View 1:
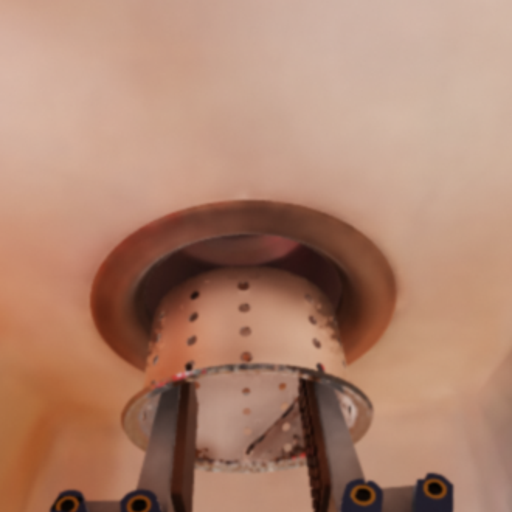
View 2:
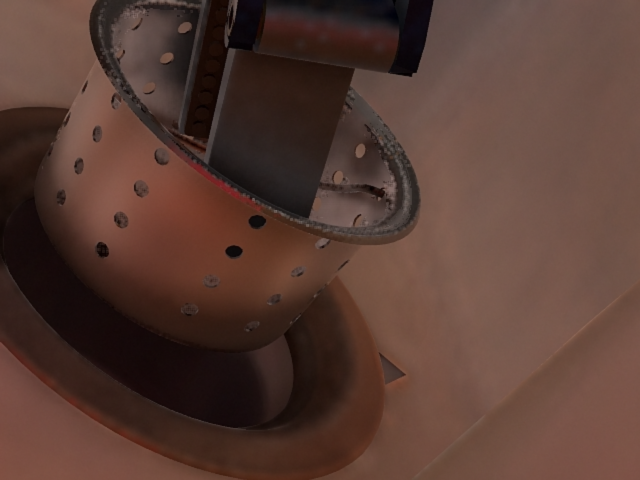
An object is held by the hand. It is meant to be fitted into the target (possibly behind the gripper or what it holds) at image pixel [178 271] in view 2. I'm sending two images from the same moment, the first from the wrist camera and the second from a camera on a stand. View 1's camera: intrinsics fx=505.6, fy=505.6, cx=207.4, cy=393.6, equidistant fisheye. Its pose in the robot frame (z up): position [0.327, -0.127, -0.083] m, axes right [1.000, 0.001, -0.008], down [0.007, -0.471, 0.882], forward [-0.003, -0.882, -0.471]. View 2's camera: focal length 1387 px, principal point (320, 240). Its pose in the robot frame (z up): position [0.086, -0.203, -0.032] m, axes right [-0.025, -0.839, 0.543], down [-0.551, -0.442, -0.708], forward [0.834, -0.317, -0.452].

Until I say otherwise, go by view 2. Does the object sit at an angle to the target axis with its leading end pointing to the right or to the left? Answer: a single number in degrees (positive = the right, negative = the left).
0
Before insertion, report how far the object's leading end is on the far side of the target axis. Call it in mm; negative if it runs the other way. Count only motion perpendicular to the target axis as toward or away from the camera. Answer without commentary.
-2
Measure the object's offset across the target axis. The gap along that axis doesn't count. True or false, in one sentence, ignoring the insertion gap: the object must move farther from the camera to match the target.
True, it must move farther from the camera.
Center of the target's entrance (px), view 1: (244, 323)
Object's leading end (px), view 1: (244, 322)
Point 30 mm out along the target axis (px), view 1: (247, 395)
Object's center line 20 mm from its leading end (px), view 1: (246, 371)
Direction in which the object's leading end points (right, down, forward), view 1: [0.01, -0.88, 0.47]
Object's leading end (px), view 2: (163, 249)
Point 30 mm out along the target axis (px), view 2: (248, 173)
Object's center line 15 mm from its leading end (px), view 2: (198, 200)
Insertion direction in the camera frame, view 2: [-0.54, 0.71, 0.45]
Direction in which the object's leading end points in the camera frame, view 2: [-0.54, 0.71, 0.45]
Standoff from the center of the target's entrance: 4 mm
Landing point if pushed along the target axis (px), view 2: (154, 261)
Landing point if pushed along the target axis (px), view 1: (244, 313)
